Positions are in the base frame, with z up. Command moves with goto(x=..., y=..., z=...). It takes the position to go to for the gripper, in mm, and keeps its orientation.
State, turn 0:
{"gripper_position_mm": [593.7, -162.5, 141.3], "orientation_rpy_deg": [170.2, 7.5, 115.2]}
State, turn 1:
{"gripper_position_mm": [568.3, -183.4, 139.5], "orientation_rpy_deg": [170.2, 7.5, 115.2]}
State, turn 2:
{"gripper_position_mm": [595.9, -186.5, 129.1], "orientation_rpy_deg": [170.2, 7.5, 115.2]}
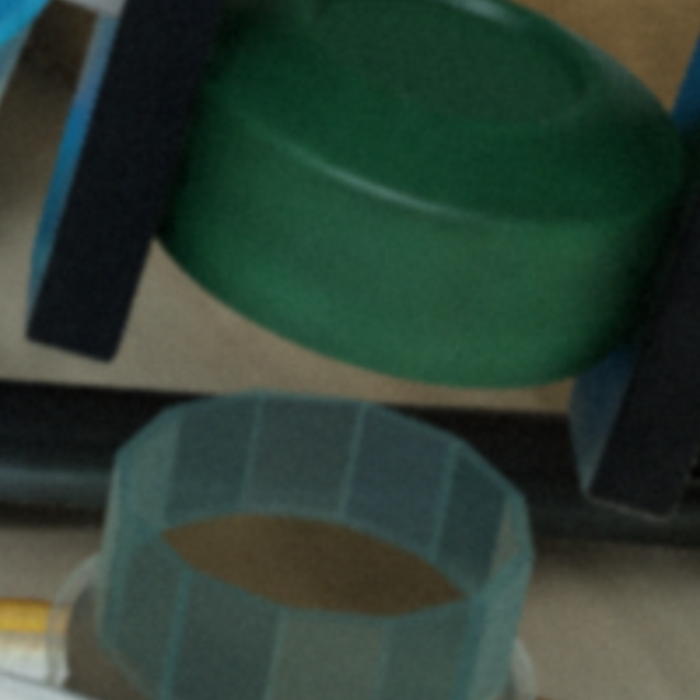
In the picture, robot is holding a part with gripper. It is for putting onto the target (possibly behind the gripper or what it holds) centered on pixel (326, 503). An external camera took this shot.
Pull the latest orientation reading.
[170.2, 7.5, 115.2]

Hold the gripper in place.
goto(x=595.9, y=-186.5, z=129.1)

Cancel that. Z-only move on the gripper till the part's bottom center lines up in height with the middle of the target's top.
goto(x=595.9, y=-186.5, z=107.8)

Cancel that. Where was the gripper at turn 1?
[568.3, -183.4, 139.5]
